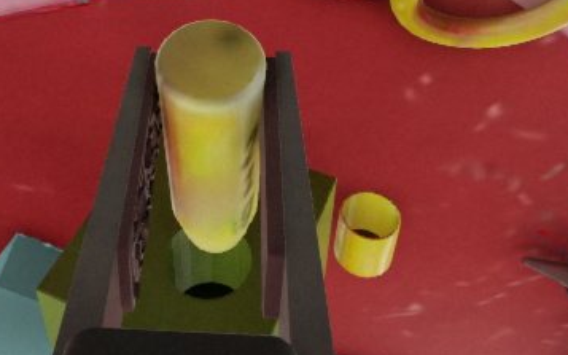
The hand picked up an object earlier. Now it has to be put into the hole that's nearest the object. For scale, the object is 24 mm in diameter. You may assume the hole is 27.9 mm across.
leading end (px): (215, 224)
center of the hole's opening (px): (207, 258)
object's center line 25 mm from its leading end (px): (214, 184)
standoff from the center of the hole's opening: 24 mm
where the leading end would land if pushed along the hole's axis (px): (216, 270)
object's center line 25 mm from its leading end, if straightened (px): (214, 169)
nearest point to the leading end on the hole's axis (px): (206, 212)

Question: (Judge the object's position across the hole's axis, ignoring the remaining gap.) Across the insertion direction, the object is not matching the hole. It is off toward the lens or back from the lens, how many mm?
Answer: Toward the lens, 4 mm.

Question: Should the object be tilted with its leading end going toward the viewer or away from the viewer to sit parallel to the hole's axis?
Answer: toward

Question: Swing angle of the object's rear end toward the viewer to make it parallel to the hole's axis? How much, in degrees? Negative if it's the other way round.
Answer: -11
